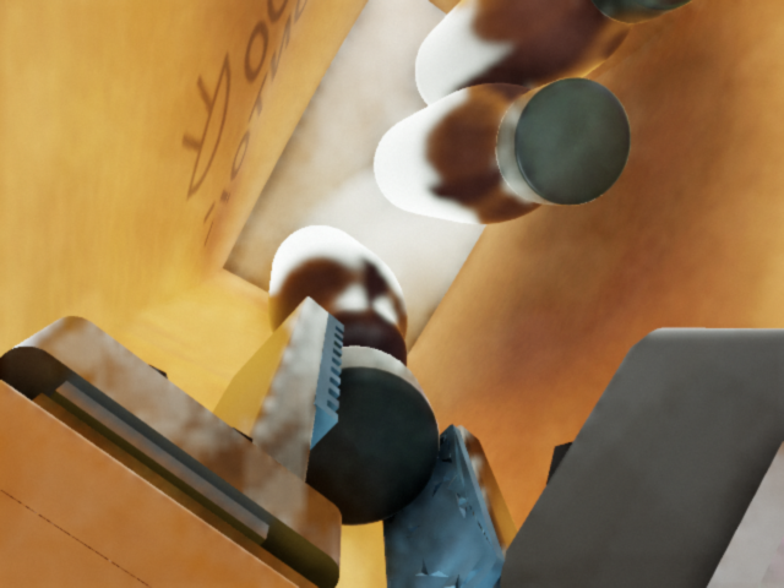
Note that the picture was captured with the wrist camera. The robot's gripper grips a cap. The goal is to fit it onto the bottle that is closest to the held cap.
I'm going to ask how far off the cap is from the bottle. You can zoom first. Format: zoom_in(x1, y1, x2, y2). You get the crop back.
zoom_in(210, 280, 440, 510)
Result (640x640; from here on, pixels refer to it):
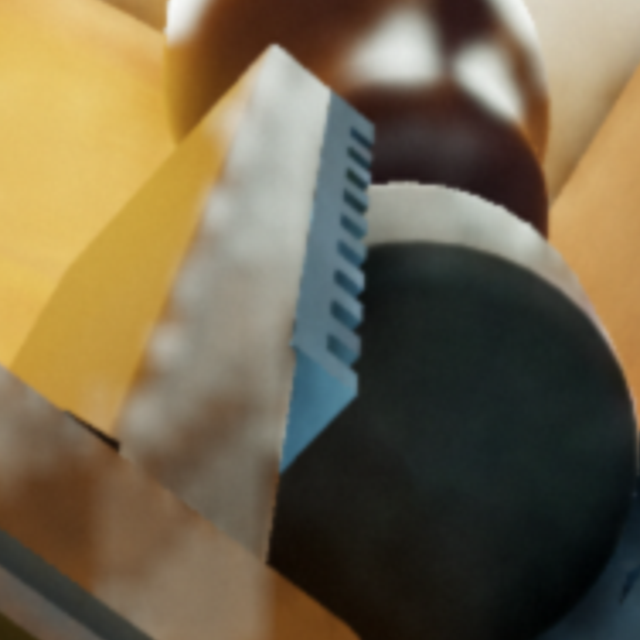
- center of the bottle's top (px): [421, 238]
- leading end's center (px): [396, 384]
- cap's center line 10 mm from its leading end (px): [405, 442]
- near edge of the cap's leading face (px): [323, 193]
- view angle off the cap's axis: 24 deg
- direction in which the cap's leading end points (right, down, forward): [-0.13, -0.20, 0.97]
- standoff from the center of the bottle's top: 27.0 mm
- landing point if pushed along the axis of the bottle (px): [361, 269]

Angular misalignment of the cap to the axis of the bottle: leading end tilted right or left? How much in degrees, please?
3 deg right

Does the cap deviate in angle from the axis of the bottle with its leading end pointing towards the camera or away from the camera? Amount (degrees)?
0 deg

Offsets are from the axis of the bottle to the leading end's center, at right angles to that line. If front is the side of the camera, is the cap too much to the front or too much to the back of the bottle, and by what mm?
Too much to the back, 0.7 mm.
